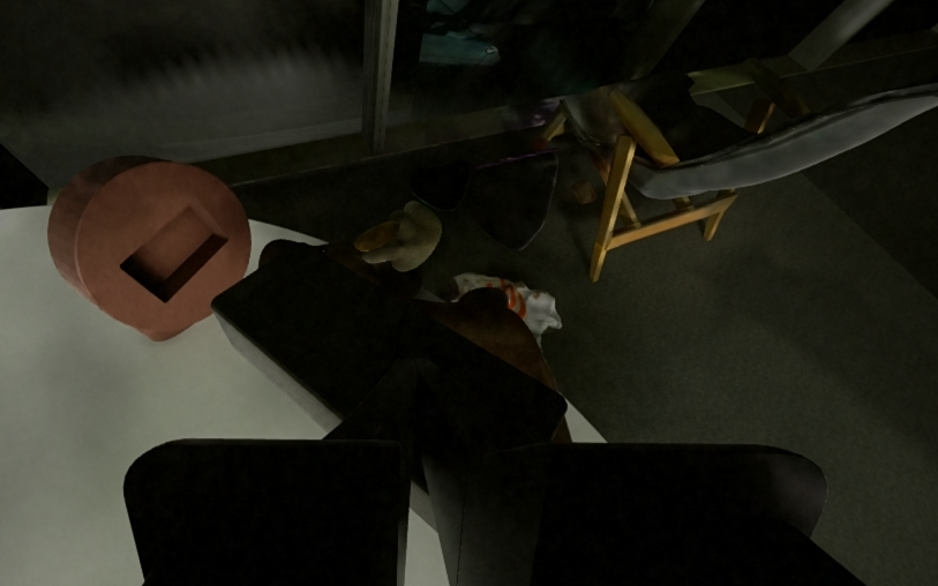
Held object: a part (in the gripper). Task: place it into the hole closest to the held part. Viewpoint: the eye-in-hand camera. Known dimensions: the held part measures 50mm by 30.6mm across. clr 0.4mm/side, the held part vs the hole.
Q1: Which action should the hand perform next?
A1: Swing the part's tail end 10° toward the top of the picture and 5° nearer to the camera, pivoting on its leading end. Roll it 12° anticlockwise, as seen from its tail end. Move the part 1.7 mm toward the top of the picture and 5.2 mm nearer to the camera. Then slide it straight in.

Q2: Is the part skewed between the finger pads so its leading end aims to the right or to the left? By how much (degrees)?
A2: 51° left
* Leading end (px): [265, 291]
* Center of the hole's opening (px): [180, 251]
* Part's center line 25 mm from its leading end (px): [302, 319]
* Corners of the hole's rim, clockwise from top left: [117, 266], [195, 197], [229, 239], [165, 304]
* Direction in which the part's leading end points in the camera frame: [-0.77, -0.47, 0.44]
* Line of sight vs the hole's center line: 31°
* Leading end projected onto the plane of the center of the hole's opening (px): [187, 257]
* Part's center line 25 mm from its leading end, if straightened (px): [304, 308]
